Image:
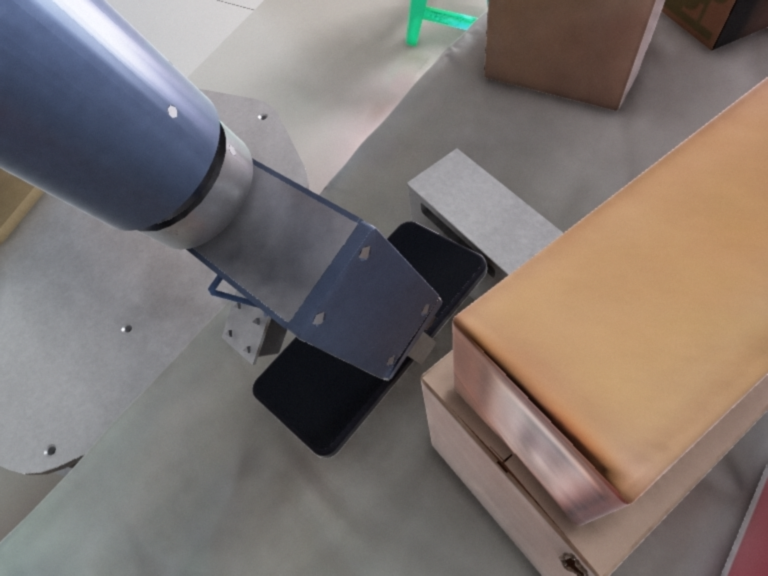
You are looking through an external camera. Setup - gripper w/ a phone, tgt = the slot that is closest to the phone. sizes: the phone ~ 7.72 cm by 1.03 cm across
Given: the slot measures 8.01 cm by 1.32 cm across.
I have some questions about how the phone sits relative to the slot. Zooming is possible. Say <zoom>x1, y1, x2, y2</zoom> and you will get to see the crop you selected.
<zoom>140, 130, 560, 550</zoom>
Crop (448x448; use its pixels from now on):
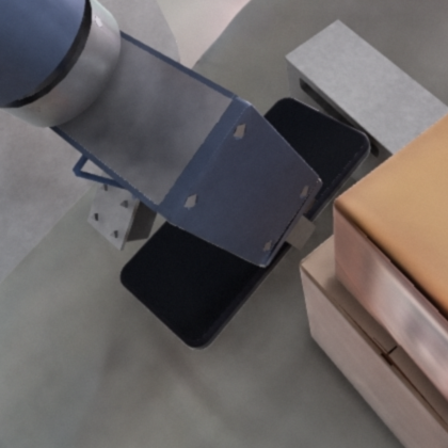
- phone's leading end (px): (328, 118)
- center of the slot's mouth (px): (337, 116)
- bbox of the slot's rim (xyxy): [298, 76, 379, 159]
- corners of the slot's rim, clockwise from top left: (298, 76), (379, 149), (377, 159), (300, 87)
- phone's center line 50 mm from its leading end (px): (281, 171)
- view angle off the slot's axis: 68 degrees
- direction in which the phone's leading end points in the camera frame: [0.64, -0.71, 0.28]
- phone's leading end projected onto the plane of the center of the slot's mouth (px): (336, 111)

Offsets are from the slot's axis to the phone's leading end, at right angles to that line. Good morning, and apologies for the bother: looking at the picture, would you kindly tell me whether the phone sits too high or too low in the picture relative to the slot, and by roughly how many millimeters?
Too high, by 3 mm

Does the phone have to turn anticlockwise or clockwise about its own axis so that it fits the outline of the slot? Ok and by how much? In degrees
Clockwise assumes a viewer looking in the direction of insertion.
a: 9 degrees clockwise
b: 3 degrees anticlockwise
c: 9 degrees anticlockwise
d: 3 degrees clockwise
a

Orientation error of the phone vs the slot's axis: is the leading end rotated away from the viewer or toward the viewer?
away

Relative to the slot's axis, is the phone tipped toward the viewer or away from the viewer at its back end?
toward

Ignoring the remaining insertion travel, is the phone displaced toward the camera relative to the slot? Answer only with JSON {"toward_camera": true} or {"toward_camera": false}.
{"toward_camera": true}

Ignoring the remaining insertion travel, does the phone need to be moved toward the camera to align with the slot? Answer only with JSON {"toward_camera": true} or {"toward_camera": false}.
{"toward_camera": false}
